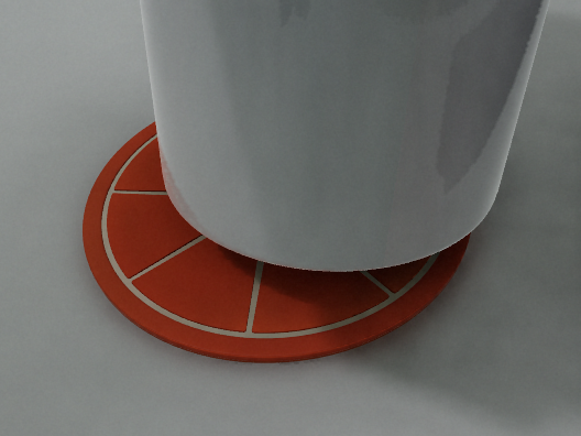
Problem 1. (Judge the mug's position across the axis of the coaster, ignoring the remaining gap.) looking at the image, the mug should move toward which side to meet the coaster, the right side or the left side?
the left side
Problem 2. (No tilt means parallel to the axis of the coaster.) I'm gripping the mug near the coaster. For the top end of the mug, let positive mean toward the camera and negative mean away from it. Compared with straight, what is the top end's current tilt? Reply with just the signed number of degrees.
-8
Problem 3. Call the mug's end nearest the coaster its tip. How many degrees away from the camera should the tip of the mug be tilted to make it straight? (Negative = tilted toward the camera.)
8°
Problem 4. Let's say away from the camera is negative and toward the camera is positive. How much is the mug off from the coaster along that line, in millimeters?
+3.0 mm
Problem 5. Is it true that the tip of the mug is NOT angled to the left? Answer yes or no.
no
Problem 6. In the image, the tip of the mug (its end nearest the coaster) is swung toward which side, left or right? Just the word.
left
